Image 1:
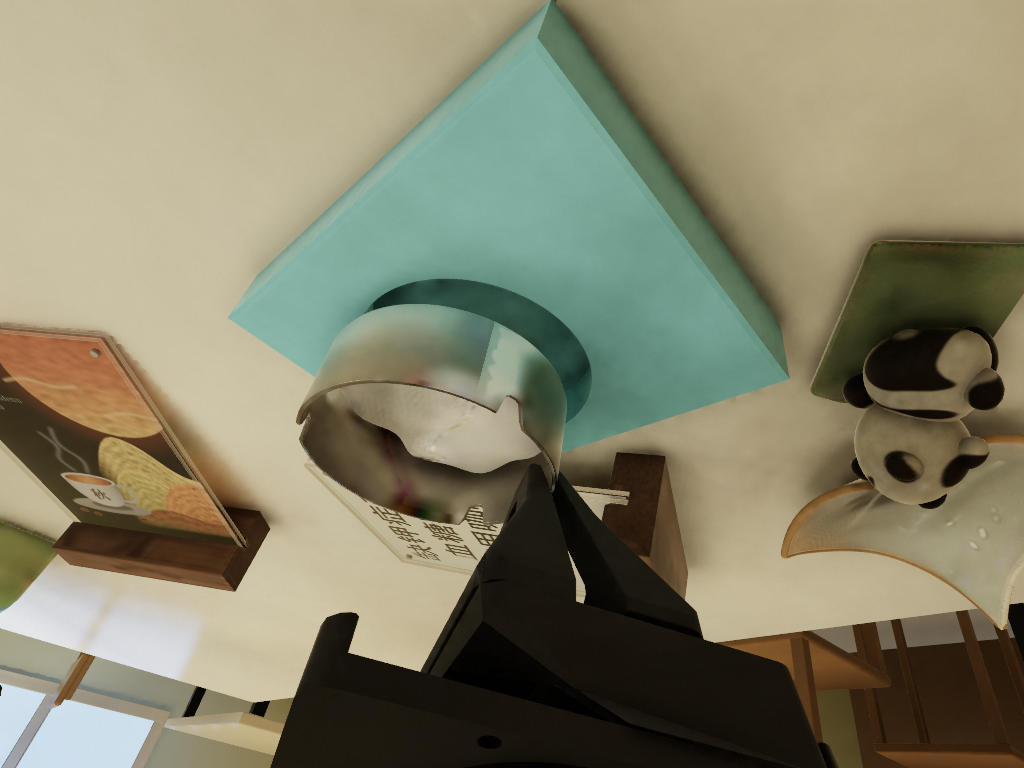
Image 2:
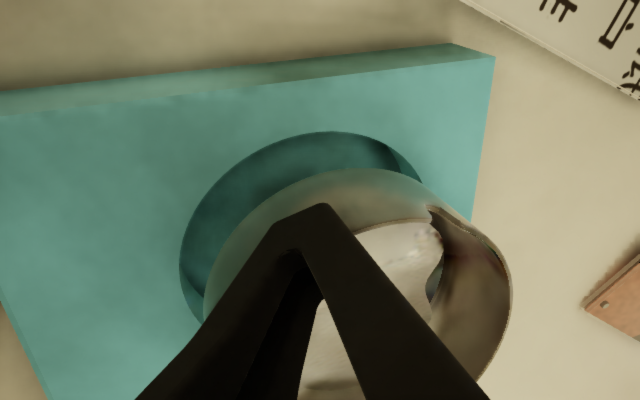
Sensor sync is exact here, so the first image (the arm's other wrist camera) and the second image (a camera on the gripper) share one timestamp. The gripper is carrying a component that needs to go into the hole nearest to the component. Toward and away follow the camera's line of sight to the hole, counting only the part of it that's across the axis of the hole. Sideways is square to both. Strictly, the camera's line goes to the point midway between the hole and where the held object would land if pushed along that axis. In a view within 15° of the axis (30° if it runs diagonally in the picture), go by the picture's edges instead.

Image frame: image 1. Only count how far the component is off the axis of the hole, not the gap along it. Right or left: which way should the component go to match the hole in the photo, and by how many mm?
Right, 6.1 mm
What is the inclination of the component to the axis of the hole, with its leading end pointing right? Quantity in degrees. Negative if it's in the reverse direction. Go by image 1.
0
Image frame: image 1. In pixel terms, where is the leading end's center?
(448, 389)
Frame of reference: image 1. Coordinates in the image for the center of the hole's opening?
(472, 371)
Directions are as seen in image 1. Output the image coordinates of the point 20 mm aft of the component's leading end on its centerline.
(434, 437)
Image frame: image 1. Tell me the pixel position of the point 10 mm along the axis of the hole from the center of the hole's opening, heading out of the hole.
(466, 393)
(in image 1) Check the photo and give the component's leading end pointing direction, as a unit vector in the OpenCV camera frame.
[0.17, -0.77, 0.62]
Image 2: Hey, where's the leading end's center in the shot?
(337, 285)
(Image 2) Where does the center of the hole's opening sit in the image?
(314, 255)
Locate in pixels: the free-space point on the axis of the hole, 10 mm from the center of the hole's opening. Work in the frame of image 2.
(325, 274)
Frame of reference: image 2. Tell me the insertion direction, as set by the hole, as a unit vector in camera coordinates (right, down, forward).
[-0.33, -0.45, 0.83]
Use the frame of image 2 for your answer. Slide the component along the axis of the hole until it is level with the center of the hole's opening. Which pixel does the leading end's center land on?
(325, 266)
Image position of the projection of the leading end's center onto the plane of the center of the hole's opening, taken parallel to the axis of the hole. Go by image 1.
(456, 366)
